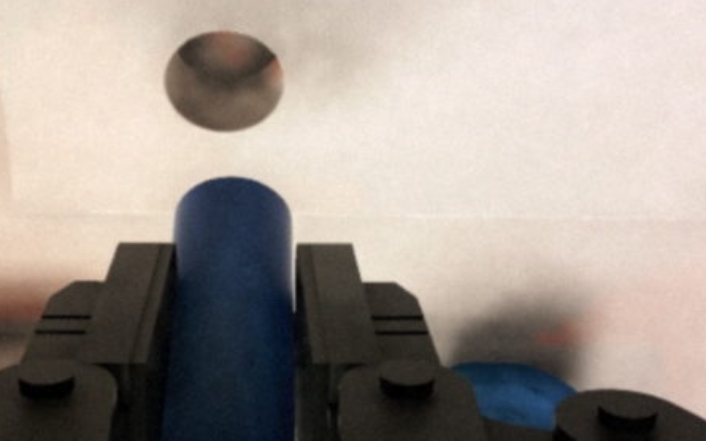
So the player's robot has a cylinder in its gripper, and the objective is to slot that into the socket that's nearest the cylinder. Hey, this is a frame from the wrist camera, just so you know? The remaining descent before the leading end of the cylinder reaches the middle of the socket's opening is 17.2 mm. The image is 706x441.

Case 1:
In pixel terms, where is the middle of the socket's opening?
[224, 82]
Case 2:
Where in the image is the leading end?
[233, 219]
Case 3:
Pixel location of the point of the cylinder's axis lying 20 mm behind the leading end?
[228, 330]
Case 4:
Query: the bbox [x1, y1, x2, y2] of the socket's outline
[165, 31, 283, 131]
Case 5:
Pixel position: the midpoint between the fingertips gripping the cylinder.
[234, 341]
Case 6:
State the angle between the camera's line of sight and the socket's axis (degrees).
33
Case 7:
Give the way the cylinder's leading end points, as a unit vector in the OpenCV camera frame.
[-0.01, -0.58, 0.82]
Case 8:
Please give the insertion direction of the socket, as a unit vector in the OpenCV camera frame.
[-0.01, -0.53, 0.85]
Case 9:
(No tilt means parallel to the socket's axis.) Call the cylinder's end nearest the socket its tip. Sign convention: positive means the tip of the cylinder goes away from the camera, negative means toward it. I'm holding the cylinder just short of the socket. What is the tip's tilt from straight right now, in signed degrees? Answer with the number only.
-3
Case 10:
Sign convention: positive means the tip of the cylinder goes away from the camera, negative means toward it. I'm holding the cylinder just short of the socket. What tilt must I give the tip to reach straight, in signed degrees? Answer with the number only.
3
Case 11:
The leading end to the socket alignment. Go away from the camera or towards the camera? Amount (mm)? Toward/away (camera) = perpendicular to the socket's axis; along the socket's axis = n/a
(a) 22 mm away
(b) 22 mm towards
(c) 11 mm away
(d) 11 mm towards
d
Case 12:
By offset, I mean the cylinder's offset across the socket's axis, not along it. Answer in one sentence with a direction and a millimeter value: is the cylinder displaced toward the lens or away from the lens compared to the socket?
It is displaced 11 mm away from the lens.
